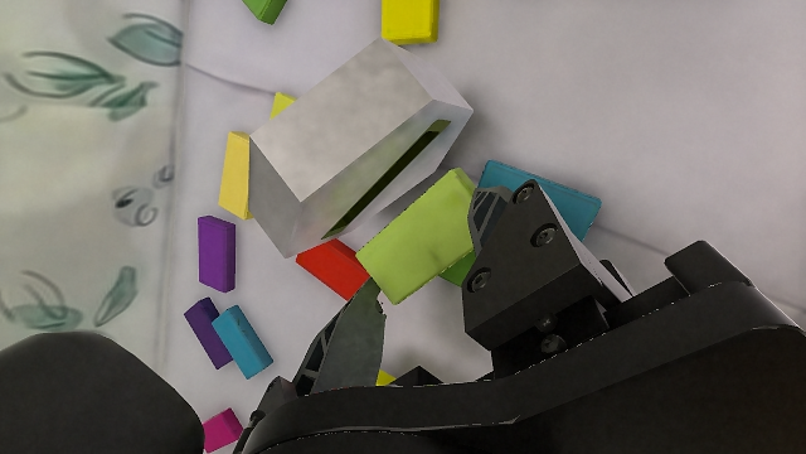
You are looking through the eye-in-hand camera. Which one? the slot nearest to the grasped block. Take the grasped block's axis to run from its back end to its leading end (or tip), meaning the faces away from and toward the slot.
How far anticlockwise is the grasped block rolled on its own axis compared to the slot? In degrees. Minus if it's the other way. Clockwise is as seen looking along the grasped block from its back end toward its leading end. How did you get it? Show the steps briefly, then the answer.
Across its leading end, its midline runs from (359, 251) to (456, 166)
Matched to the slot, that would run from (360, 250) to (455, 166)
So it's rolled about 1° clockwise
Final answer: -1

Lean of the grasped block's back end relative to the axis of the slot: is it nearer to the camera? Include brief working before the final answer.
If it were straight, the grasped block would be seen about 82° from end-on
It's seen about 84° from end-on
Its back end leans 84 - 82 = 2° further from the camera, so its leading end points nearer to the camera
Final answer: no
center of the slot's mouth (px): (381, 184)
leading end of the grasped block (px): (403, 212)
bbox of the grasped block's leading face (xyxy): [353, 165, 459, 254]
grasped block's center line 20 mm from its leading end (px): (432, 248)
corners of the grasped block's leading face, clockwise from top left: (353, 254), (451, 167), (459, 165), (365, 247)
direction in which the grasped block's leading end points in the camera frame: [-0.62, -0.78, 0.08]
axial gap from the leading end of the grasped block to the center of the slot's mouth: 15.3 mm
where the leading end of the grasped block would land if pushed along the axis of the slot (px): (382, 185)
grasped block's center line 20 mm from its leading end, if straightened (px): (432, 248)
